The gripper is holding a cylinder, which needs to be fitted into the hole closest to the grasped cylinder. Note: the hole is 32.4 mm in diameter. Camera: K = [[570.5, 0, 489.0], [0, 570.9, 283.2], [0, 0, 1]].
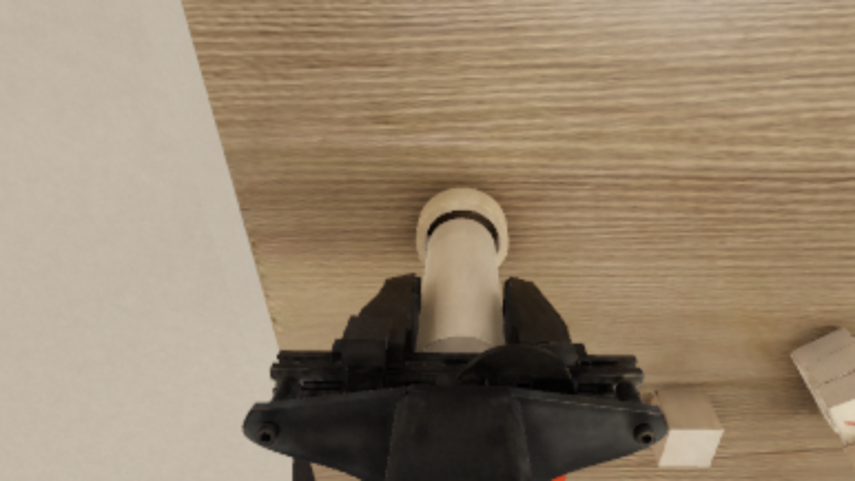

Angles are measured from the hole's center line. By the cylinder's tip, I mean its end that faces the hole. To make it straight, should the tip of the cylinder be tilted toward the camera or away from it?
The tip should be tilted 5° toward the camera.
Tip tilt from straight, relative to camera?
5° away from the camera.
